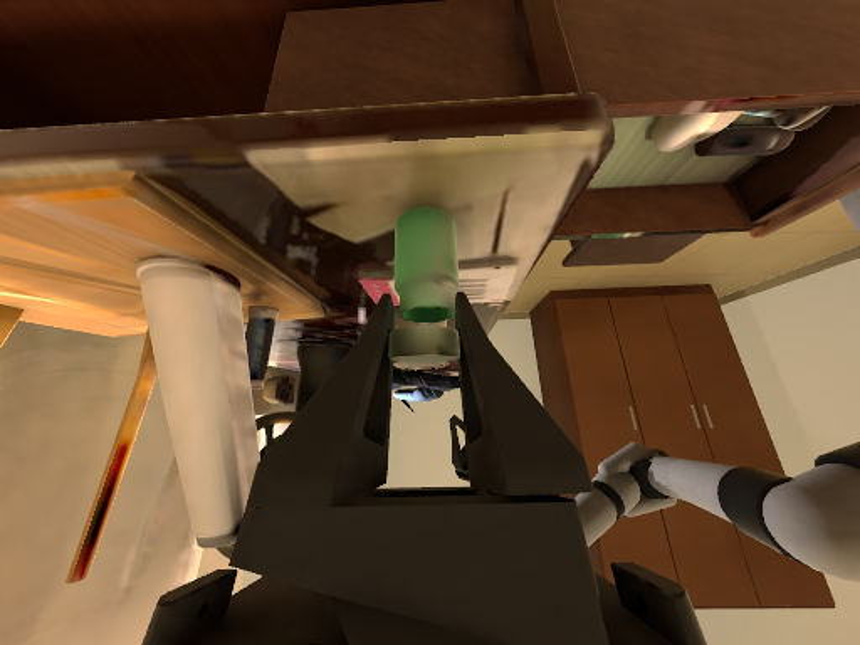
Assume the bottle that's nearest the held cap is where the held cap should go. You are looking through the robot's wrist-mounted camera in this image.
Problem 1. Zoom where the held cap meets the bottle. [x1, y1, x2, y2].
[360, 250, 530, 420]
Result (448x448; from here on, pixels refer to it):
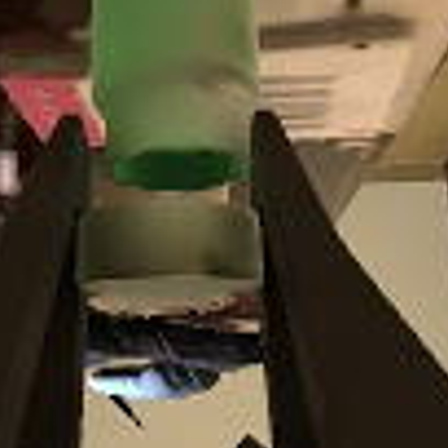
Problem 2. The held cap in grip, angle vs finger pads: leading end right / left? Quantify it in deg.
0°
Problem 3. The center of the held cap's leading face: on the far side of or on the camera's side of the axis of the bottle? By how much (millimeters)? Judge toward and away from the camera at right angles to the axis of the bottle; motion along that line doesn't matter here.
Hard to tell from this view: probably between 5 mm to the camera's side and 5 mm to the far side. I'd look again from closer, or from another side.
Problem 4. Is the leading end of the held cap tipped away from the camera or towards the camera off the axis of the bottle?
towards
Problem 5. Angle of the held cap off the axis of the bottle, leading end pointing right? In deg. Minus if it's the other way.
1
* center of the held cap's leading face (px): [169, 219]
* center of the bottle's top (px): [178, 172]
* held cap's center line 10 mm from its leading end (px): [170, 281]
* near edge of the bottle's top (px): [178, 145]
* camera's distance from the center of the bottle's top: 11.5 cm
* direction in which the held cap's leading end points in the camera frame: [-0.01, -0.97, 0.24]
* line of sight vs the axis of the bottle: 71°
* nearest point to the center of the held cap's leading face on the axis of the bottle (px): [179, 221]
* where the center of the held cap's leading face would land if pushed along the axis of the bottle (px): [168, 169]
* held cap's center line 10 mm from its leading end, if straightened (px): [170, 280]
